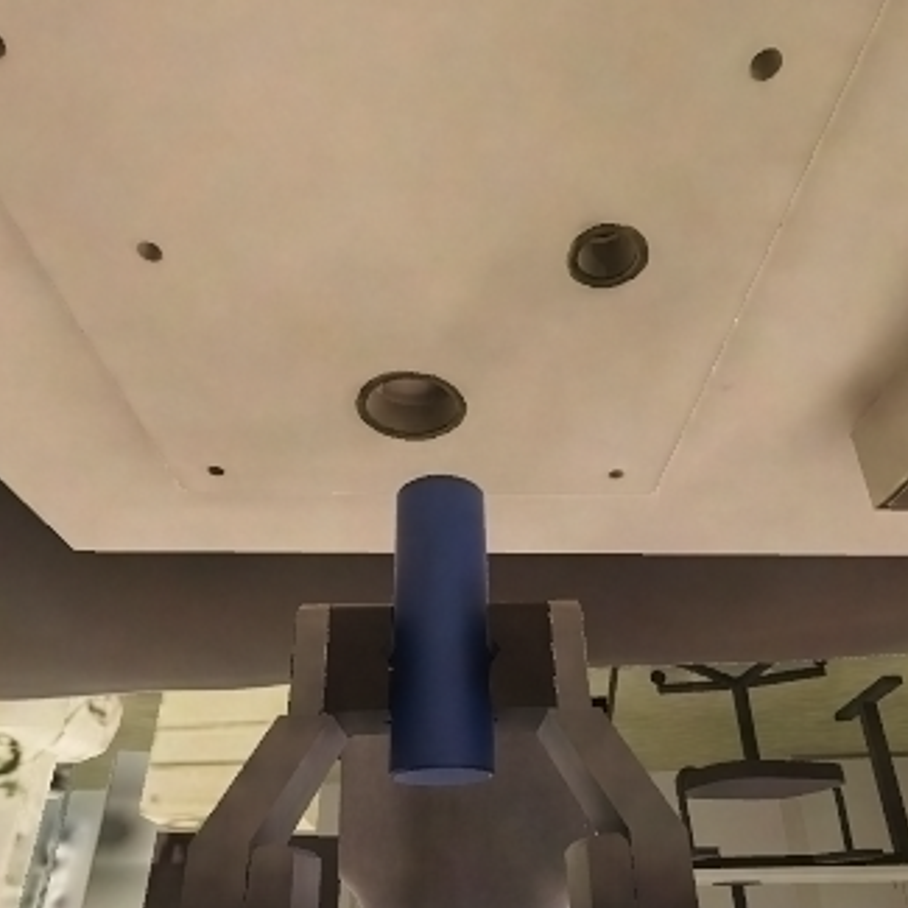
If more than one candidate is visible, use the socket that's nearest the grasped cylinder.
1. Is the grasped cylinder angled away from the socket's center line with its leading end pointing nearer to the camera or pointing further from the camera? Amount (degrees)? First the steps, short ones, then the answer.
If it were straight, the grasped cylinder would be seen about 59° from end-on
It's seen about 59° from end-on
Its rear end leans 59 - 59 = 0°
Answer: 0°
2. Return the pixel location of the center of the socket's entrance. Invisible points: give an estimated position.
[411, 408]
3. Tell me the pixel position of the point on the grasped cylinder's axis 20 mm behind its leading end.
[441, 598]
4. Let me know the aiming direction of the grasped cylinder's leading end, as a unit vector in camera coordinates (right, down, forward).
[-0.04, -0.88, 0.47]
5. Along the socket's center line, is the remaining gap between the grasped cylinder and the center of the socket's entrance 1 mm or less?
No
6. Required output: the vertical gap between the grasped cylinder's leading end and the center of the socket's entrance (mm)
21.0
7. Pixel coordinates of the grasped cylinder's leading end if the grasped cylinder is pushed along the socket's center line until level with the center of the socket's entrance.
[442, 403]
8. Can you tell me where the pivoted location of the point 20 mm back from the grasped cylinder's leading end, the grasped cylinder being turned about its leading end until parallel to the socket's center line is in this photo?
[438, 598]
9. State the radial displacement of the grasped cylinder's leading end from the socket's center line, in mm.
6.2
